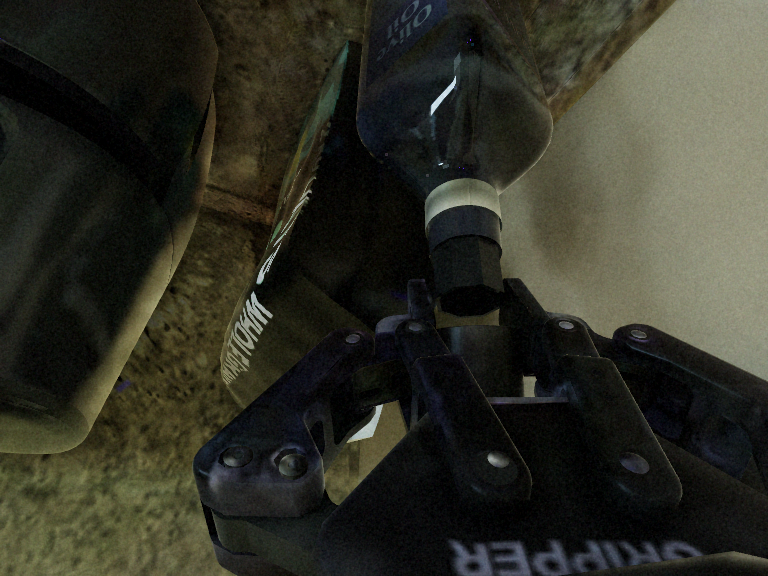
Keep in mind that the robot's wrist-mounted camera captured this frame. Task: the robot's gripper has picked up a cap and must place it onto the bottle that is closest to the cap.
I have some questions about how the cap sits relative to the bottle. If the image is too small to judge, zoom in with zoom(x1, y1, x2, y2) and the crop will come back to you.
zoom(400, 250, 550, 400)
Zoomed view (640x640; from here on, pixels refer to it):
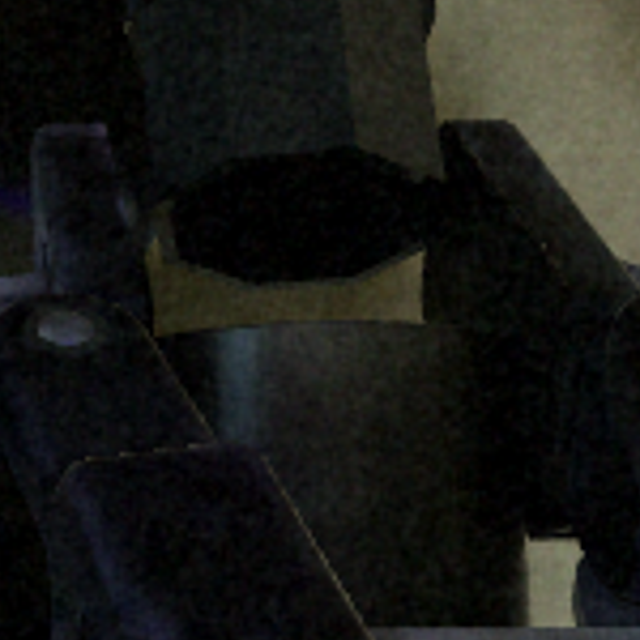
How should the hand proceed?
Swing the cap's back end 3° right and 16° closer to the camera, pivoting on its leading end. Then slide it straight on.
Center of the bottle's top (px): (299, 224)
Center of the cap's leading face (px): (311, 350)
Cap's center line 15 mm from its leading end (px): (320, 531)
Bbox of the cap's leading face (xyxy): [120, 319, 510, 376]
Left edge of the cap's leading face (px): (120, 355)
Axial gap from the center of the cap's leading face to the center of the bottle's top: 12.6 mm
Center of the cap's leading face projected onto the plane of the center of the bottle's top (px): (299, 219)
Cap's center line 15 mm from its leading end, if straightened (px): (328, 521)
